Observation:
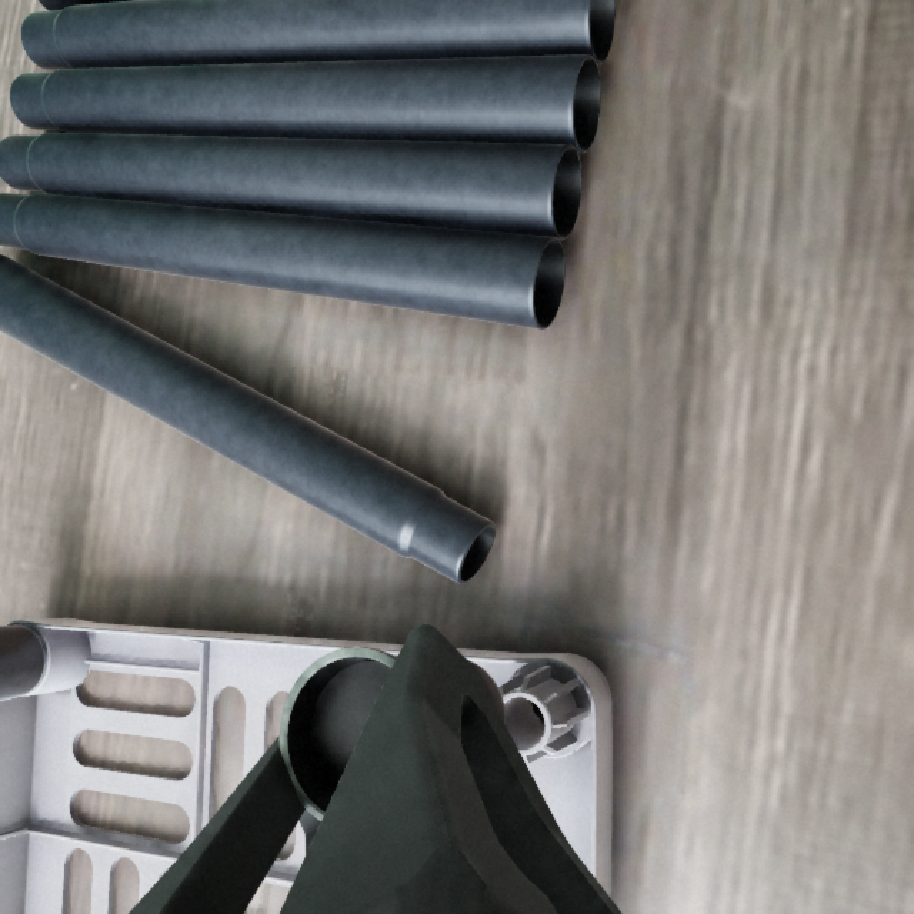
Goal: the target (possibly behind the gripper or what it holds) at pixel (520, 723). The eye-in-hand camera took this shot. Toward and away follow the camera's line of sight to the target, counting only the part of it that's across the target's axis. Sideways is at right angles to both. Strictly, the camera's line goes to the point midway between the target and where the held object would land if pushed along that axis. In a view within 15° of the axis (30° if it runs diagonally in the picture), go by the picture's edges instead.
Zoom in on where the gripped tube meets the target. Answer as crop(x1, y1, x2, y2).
crop(240, 540, 550, 850)
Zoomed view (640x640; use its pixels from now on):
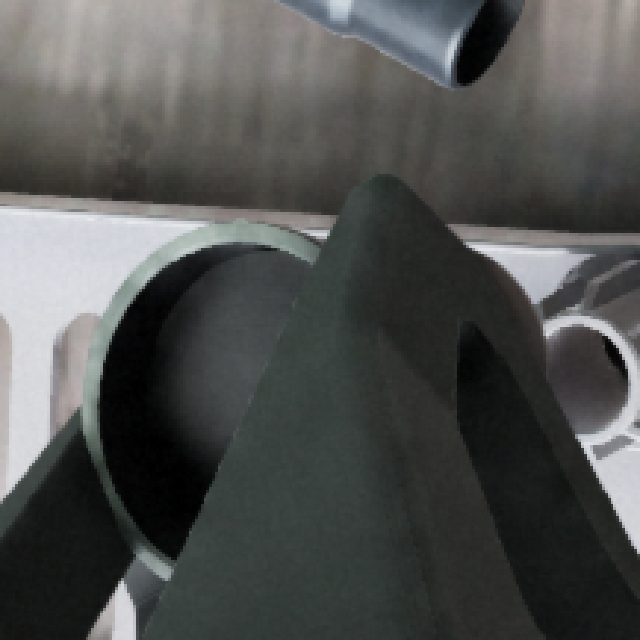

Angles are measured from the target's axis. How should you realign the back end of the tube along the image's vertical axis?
Tilt it down
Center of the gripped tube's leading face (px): (442,361)
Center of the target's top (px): (578,379)
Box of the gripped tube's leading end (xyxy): [334, 239, 554, 487]
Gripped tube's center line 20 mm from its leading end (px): (350,383)
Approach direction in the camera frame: [0.38, 0.09, 0.92]
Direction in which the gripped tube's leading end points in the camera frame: [0.38, 0.18, 0.91]

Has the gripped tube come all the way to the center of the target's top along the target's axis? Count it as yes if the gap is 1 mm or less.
No
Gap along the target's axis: 30 mm
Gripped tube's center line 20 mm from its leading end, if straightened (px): (351,404)
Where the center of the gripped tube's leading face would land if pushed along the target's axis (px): (544,313)
